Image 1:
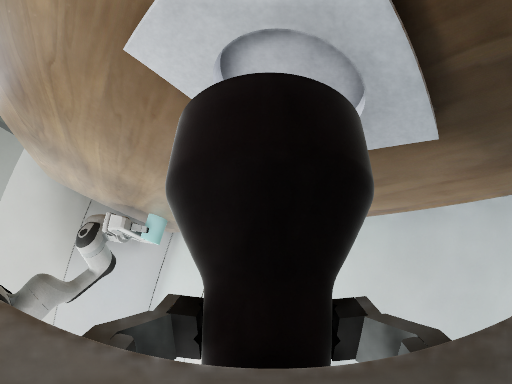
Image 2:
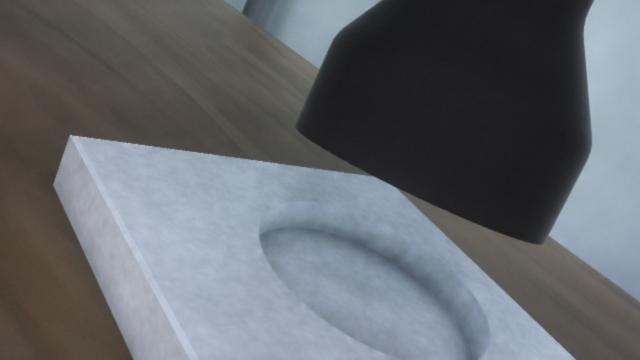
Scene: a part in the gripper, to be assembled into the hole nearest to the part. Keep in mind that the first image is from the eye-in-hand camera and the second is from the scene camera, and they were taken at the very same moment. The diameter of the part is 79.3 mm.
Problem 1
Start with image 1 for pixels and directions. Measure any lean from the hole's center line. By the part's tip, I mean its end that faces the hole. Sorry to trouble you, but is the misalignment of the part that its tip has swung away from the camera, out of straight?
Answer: Yes
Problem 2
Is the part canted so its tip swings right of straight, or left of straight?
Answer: Left
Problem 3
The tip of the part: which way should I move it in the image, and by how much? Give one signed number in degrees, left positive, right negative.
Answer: -13°
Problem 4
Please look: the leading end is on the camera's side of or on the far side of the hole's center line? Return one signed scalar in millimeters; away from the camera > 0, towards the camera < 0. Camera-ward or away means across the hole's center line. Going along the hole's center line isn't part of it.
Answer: -3.4
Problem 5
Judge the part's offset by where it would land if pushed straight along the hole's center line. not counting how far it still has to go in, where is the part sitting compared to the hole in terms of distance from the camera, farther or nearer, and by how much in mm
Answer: nearer, 3.4 mm
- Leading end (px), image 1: [269, 143]
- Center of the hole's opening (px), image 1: [286, 95]
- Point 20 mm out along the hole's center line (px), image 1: [278, 124]
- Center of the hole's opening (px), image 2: [376, 274]
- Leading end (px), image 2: [416, 182]
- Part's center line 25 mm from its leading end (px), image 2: [454, 104]
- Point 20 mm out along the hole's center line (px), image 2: [406, 222]
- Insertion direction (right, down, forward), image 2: [-0.42, 0.83, 0.36]
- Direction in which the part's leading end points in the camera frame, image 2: [-0.41, 0.90, 0.14]
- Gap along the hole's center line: 33.4 mm
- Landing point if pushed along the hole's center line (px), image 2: [366, 270]
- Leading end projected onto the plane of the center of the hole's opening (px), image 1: [285, 90]
